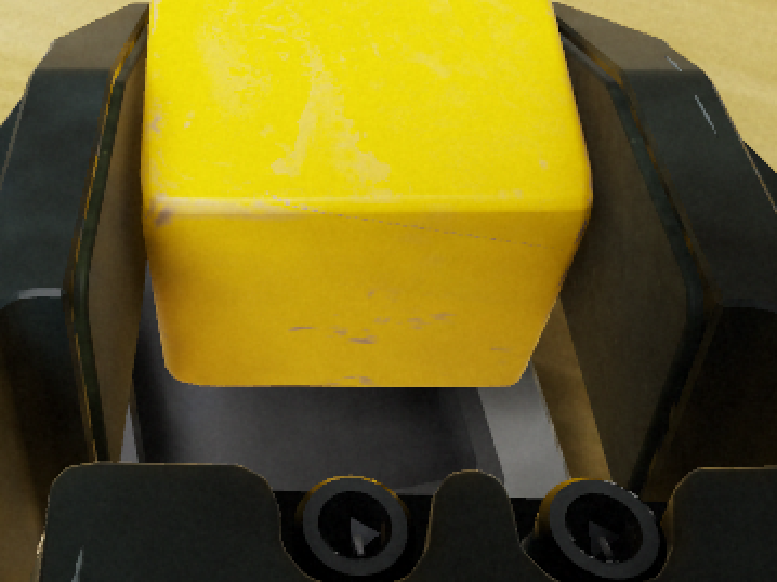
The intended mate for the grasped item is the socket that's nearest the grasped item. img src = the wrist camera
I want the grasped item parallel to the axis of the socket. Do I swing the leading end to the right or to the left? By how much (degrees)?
1 deg right
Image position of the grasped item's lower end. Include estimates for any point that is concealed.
(331, 236)
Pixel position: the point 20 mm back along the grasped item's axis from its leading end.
(340, 146)
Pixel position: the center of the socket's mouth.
(278, 341)
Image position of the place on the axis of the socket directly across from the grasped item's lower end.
(280, 294)
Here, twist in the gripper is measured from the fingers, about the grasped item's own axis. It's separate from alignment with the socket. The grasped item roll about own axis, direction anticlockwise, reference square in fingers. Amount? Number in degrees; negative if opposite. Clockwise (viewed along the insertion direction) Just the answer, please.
1
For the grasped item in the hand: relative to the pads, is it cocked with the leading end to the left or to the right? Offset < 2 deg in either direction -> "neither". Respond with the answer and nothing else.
neither
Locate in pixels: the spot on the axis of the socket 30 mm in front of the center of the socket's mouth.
(281, 280)
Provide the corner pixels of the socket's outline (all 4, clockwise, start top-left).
(100, 225), (389, 166), (480, 471), (150, 542)
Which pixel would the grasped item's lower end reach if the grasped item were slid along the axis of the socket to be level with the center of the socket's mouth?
(323, 289)
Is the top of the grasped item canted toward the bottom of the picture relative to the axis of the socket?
no
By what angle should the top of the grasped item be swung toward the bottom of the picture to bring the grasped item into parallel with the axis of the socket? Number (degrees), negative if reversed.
11
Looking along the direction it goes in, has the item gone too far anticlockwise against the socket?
No
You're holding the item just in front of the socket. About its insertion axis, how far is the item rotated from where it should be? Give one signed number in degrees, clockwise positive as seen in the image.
+11°
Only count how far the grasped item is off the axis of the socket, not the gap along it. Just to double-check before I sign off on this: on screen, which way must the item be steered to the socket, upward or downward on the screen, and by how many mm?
Downward, 7.3 mm
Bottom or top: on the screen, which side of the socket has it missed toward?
top
